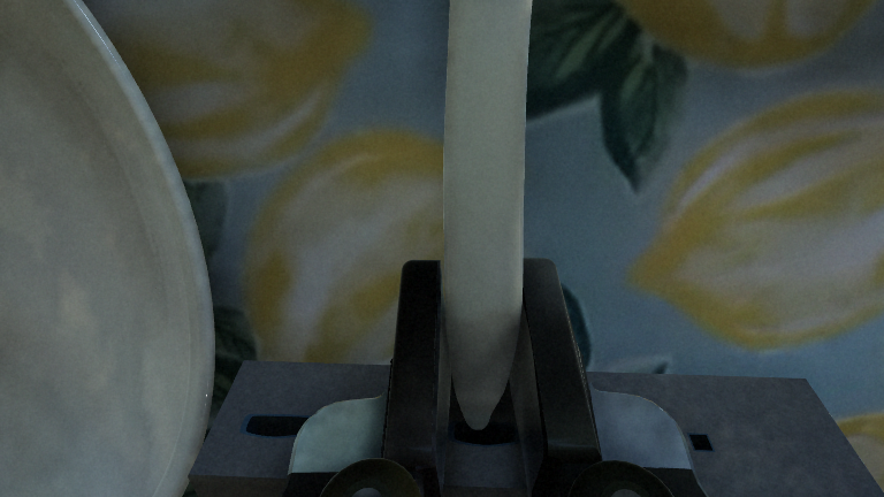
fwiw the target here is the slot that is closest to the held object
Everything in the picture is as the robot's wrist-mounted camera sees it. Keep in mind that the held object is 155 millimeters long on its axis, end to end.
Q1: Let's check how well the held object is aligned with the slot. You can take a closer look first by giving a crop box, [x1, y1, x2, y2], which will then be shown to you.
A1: [390, 300, 570, 480]
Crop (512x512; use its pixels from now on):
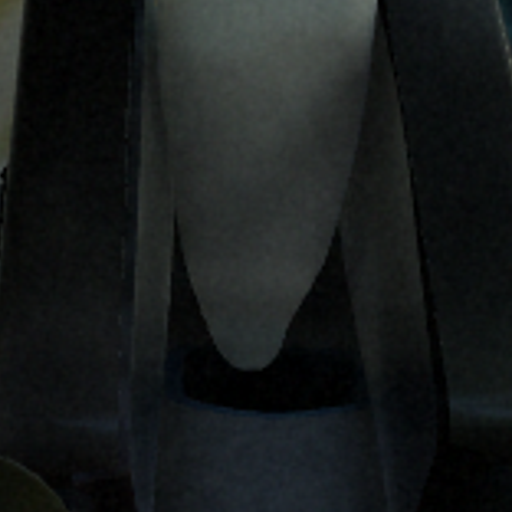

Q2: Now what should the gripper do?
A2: Shift the held object 2 mm right and 2 mm toward the camera. Then guide it straight in.

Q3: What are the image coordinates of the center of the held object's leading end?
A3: (247, 352)

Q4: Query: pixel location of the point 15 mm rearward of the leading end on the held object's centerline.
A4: (255, 196)

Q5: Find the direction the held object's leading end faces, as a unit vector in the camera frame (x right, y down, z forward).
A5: [0.01, 0.83, 0.56]

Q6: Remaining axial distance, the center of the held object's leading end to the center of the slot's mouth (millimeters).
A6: 1 mm

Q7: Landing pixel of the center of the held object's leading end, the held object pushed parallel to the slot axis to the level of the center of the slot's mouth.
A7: (247, 359)

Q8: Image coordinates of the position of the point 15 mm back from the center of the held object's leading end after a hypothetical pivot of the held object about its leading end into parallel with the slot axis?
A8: (255, 201)
